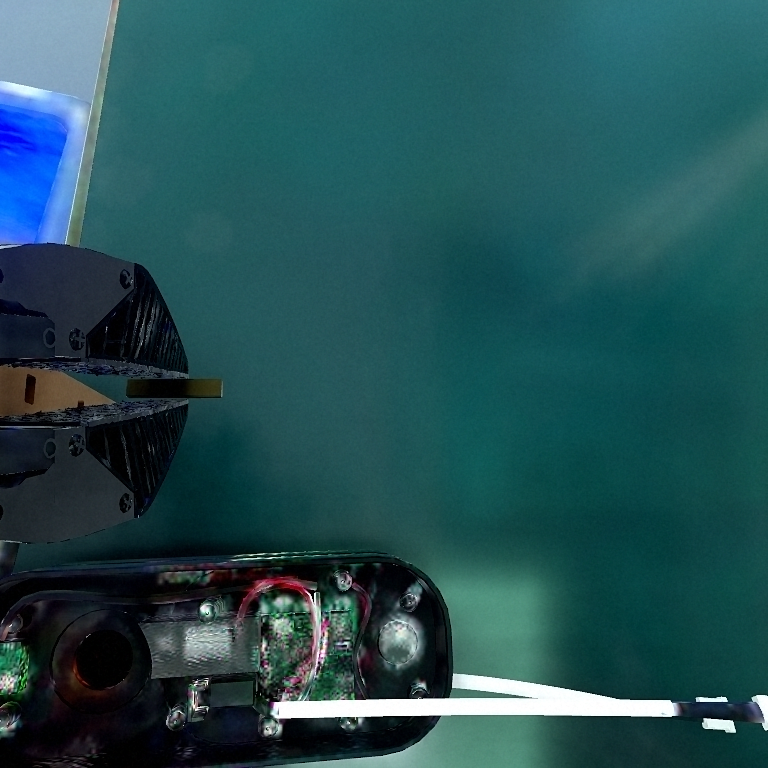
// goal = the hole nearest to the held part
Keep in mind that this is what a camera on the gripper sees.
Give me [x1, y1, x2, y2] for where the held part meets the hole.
[0, 190, 310, 500]
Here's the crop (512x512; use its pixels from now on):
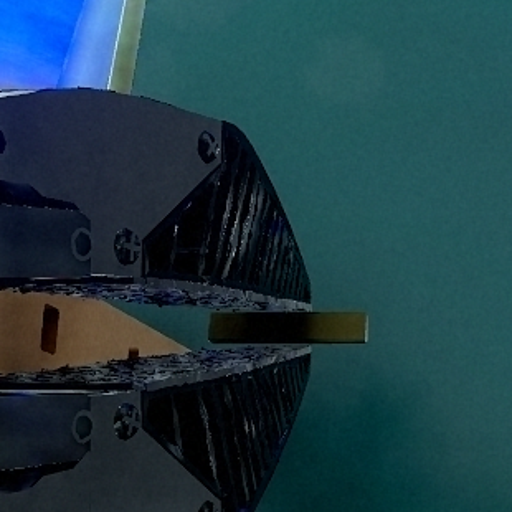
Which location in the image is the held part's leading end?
[210, 327]
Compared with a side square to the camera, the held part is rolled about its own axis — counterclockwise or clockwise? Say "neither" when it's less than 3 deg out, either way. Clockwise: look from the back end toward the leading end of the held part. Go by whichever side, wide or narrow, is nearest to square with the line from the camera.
clockwise
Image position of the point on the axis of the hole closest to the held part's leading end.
[205, 329]
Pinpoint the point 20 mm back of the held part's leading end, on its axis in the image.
[315, 327]
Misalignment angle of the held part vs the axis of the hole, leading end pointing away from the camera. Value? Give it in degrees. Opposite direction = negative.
0
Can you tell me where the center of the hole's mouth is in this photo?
[50, 329]
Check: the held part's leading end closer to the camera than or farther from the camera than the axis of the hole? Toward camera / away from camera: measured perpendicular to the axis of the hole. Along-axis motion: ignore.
farther
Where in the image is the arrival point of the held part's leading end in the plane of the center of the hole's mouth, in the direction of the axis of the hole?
[57, 327]
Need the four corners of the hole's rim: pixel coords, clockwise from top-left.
[44, 302], [59, 309], [55, 355], [39, 349]
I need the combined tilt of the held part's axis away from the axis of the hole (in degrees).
0
